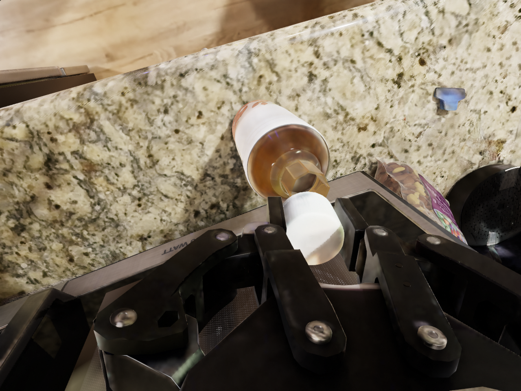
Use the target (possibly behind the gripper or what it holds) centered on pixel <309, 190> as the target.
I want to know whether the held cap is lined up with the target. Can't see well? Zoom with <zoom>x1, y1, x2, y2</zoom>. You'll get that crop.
<zoom>230, 150, 360, 280</zoom>
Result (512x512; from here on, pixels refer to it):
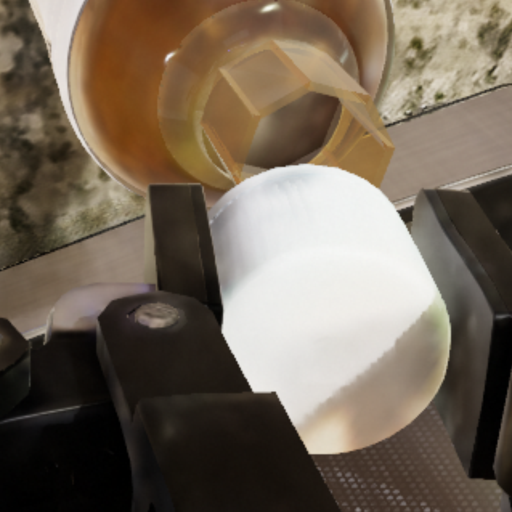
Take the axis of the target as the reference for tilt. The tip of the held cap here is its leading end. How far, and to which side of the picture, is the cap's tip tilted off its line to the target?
9.0° to the right
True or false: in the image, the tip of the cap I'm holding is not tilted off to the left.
True
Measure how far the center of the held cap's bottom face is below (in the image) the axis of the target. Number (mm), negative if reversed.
+6.8
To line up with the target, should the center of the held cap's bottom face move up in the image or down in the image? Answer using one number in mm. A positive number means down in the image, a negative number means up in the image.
-6.8
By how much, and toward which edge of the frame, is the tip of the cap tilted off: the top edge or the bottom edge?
2.0° toward the top edge
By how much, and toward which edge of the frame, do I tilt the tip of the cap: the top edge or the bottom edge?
2.0° toward the bottom edge
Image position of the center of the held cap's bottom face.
[299, 264]
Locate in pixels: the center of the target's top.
[314, 160]
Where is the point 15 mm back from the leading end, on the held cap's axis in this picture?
[315, 323]
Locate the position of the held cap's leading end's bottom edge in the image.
[292, 358]
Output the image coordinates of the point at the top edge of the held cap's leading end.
[306, 163]
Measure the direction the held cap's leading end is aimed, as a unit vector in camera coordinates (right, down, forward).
[0.00, -0.43, 0.90]
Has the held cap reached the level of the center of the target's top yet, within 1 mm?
no
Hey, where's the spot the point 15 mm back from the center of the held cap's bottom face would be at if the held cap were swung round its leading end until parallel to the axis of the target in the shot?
[334, 319]
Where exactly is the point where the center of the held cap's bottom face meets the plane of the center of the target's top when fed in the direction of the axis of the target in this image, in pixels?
[261, 205]
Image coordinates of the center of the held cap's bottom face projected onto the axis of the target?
[357, 215]
